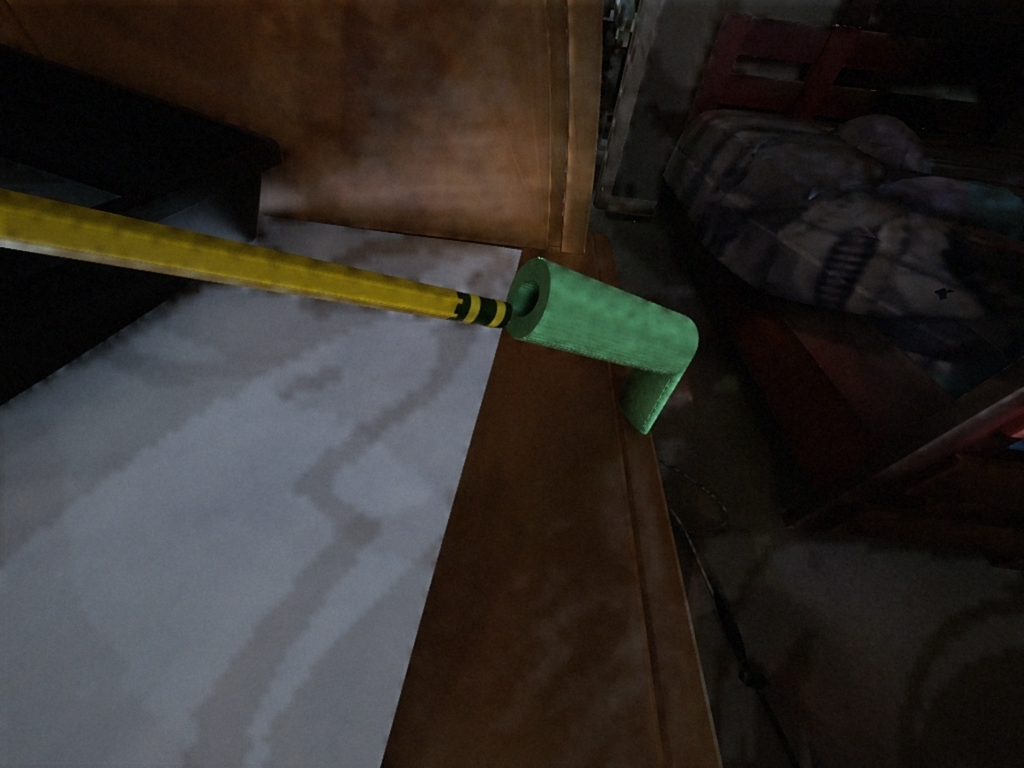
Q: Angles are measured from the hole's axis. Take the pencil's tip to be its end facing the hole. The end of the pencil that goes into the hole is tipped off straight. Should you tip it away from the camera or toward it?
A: toward

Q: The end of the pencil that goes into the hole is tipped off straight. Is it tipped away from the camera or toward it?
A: away

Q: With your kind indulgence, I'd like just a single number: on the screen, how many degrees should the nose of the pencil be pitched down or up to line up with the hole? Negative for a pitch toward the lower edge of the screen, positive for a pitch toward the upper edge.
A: -4°

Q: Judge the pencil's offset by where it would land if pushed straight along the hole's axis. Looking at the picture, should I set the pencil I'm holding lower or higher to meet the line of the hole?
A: higher

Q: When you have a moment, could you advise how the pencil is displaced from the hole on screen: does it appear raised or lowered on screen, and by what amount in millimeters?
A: Lowered, 4.8 mm

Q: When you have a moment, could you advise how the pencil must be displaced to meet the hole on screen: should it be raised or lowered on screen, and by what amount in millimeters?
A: Raised, 4.8 mm

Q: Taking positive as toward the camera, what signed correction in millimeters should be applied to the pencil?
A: +2.5 mm

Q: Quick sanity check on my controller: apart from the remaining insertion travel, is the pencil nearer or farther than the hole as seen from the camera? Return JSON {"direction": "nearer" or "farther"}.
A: {"direction": "farther"}
